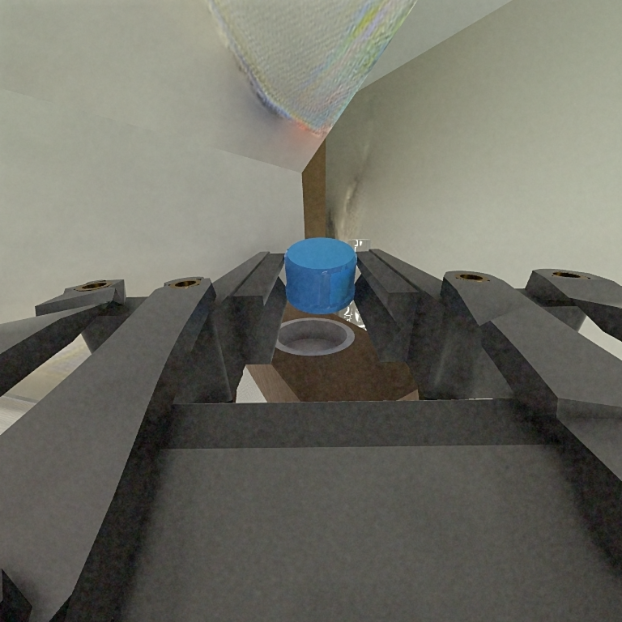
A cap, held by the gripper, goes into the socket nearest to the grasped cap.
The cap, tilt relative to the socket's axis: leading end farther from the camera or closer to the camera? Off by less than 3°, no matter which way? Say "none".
Farther
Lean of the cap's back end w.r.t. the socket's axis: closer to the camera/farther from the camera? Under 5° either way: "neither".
Closer
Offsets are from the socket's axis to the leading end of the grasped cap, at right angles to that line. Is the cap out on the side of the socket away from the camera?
No
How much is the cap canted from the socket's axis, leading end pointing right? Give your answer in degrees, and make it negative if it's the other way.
0
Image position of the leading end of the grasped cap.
[320, 291]
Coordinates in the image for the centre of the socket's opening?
[311, 333]
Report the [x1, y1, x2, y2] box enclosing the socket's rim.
[276, 320, 347, 351]
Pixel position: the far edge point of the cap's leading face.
[319, 273]
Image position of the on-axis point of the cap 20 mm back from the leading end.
[320, 253]
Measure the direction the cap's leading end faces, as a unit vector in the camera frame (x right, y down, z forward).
[0.02, 0.75, 0.66]
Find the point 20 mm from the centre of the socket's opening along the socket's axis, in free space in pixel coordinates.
[311, 297]
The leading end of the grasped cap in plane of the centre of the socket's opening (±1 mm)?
No
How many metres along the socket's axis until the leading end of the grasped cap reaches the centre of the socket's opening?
0.0243 m
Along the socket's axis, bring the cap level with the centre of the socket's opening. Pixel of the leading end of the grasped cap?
[319, 336]
